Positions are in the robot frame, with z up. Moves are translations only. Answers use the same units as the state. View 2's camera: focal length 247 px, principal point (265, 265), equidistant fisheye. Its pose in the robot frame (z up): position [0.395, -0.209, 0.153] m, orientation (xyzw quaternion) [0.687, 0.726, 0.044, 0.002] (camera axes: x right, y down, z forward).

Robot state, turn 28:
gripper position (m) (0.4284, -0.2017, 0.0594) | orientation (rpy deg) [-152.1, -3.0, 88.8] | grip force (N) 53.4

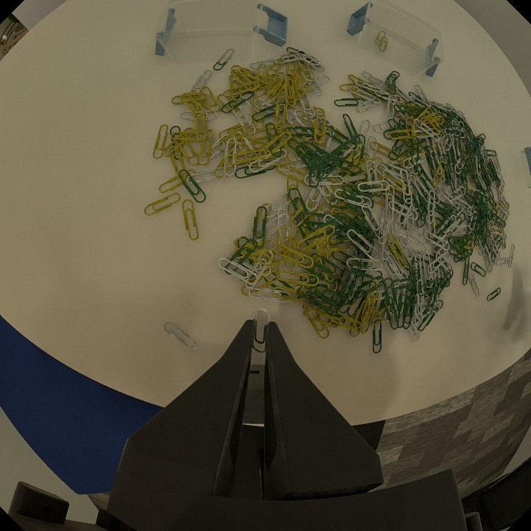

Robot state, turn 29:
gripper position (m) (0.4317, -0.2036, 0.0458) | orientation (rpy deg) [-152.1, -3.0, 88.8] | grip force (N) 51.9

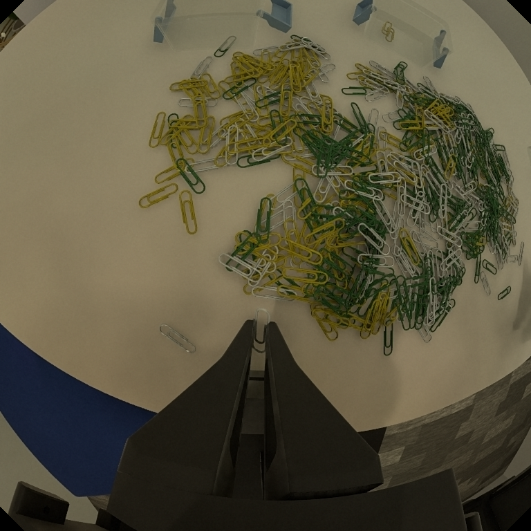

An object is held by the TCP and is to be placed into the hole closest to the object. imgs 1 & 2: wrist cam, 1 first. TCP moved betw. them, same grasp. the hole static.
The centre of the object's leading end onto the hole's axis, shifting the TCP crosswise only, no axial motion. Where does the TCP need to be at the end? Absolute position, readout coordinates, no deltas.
(0.4328, -0.2045, 0.0493)
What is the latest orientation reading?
[-152.1, -3.0, 88.8]
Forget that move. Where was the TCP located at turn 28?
(0.4284, -0.2017, 0.0594)
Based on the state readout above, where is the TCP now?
(0.4317, -0.2036, 0.0458)
